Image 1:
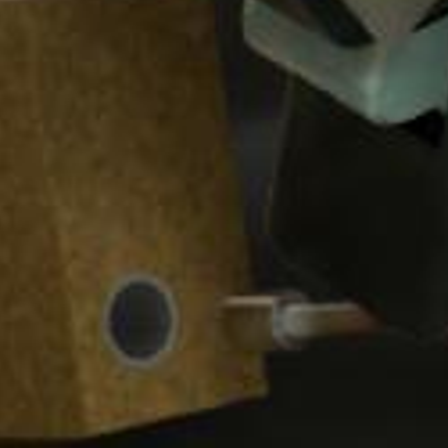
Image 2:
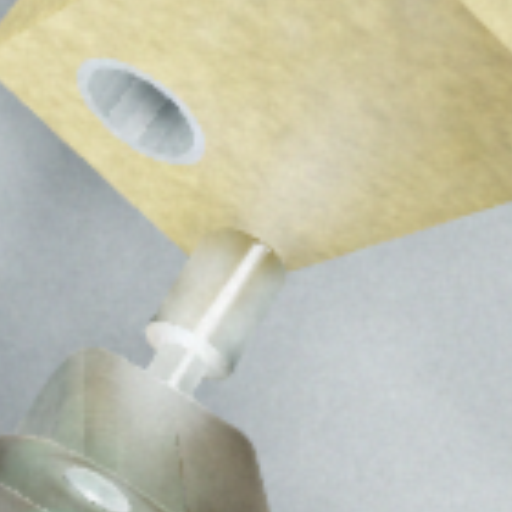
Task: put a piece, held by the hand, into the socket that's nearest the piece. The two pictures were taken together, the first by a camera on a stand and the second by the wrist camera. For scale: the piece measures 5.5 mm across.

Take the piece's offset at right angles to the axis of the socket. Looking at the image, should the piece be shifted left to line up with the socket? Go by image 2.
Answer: Yes
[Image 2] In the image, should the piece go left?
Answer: Yes
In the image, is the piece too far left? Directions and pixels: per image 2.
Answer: No
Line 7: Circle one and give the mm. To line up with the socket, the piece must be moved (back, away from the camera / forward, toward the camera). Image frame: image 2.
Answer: Forward, toward the camera, 5.0 mm
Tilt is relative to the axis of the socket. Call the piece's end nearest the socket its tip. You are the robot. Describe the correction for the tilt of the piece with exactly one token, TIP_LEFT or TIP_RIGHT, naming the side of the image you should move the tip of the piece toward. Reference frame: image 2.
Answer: TIP_RIGHT
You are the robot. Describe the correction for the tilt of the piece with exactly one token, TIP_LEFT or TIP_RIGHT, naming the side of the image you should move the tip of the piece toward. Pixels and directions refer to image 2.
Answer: TIP_RIGHT
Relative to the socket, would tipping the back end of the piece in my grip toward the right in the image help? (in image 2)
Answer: No
